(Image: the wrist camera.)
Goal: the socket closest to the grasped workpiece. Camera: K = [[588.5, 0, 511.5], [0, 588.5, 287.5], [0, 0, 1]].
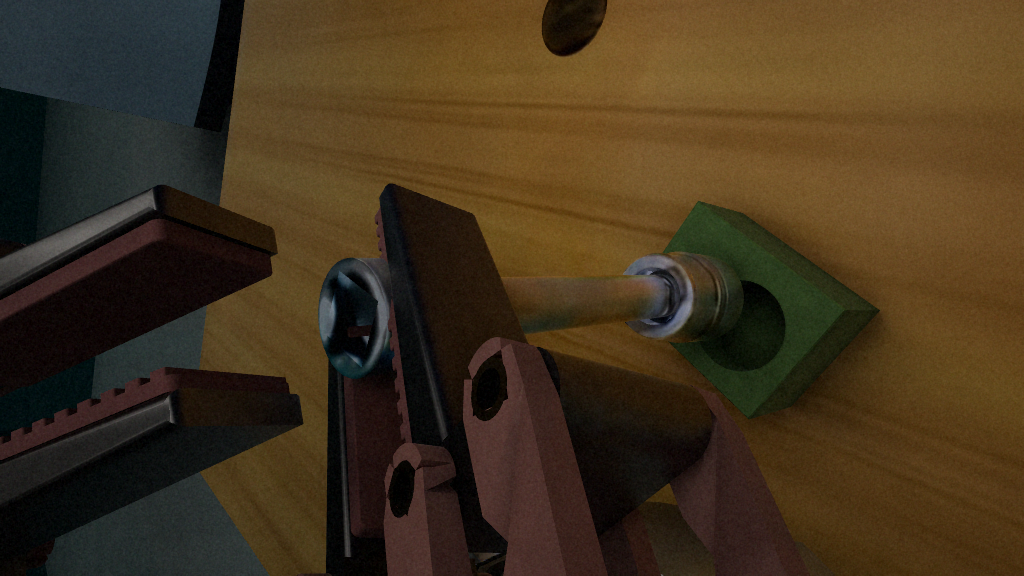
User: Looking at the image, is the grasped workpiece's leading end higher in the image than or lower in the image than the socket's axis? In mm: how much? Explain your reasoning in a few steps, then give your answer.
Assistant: Leading end at (702, 297), socket at (738, 325)
Gap along the axis ≈ 3.8 mm
Pushed straight in, it lands at (707, 298)
Its miss has a component of 27.3 px up in the image
Scale that way ≈ 2.8 px/mm
Offset = 27.3 / 2.8 = 9.8 mm
Final answer: 9.8 mm higher
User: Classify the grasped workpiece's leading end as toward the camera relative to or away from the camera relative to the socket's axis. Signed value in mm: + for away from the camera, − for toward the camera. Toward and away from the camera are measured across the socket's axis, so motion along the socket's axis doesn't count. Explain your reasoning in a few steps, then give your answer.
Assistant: Leading end at (702, 297), socket at (738, 325)
Gap along the axis ≈ 3.8 mm
Pushed straight in, it lands at (707, 298)
Its miss has a component of 31.0 px away from the camera
Scale that way ≈ 2.68 px/mm
Offset = 31.0 / 2.68 = 11.6 mm
Final answer: 11.6
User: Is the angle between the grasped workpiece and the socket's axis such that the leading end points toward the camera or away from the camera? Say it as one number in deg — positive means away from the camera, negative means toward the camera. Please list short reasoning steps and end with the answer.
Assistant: Leading end at (702, 297)
50 mm back along its center line: (630, 295)
If it were straight, that would be at (621, 294)
The difference has a component of 8.4 px toward the camera
At about 2.83 px/mm, that's 8.4 / 2.83 = 3.0 mm
Its back end leans asin(3.0 / 50) = 3° that way, so its leading end points away from the camera
Final answer: 3
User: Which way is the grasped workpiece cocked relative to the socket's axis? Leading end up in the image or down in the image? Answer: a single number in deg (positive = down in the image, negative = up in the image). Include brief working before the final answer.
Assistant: Leading end at (702, 297)
50 mm back along its center line: (630, 295)
If it were straight, that would be at (621, 294)
The difference has a component of 0.7 px down in the image
At about 3.35 px/mm, that's 0.7 / 3.35 = 0.2 mm
Its back end leans asin(0.2 / 50) = 0° that way
Final answer: 0
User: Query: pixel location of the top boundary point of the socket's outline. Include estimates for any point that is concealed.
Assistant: (737, 279)
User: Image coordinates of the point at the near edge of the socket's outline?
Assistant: (785, 326)
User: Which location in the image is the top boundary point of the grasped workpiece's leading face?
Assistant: (701, 255)
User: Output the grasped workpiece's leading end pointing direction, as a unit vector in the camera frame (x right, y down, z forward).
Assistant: [0.67, 0.03, 0.75]
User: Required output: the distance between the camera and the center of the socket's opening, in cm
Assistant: 22.1 cm
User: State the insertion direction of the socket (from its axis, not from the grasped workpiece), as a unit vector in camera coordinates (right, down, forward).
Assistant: [0.71, 0.03, 0.71]
